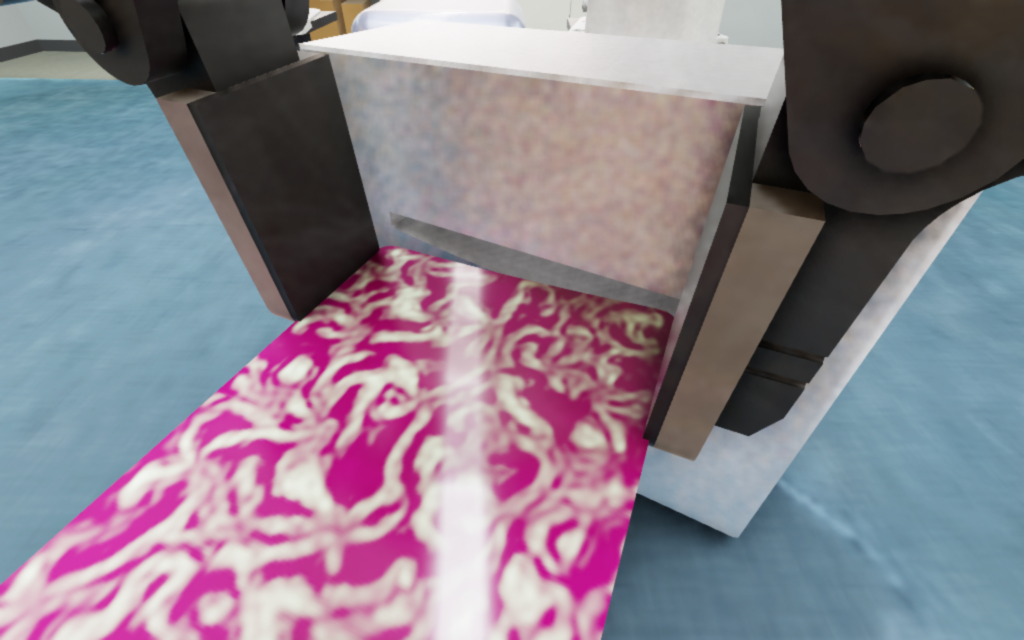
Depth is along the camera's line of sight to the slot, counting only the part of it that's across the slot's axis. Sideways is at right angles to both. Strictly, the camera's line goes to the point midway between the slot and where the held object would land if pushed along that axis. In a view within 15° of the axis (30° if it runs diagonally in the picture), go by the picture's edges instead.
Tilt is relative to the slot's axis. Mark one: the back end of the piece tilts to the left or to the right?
right
